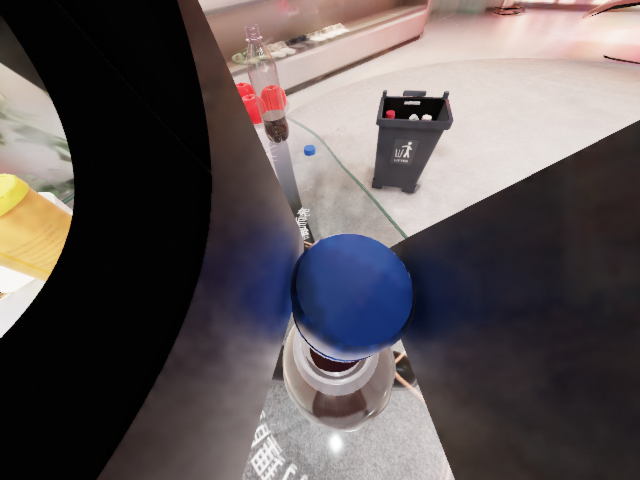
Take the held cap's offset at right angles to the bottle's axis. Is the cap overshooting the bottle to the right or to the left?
right
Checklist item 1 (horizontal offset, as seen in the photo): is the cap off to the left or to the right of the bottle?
Right
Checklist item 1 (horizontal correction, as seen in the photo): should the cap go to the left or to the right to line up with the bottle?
Left
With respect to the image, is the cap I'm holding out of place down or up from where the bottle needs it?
up
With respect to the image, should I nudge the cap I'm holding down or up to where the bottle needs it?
down
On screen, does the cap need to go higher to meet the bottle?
No
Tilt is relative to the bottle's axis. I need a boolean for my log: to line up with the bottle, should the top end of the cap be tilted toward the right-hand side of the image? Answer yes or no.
no
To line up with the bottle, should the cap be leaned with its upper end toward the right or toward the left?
Its upper end should be leaned toward the left.
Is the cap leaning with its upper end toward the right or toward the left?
Its upper end is leaning toward the right.
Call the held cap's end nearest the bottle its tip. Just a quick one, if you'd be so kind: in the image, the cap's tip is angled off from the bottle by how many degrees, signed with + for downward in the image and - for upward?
-3°
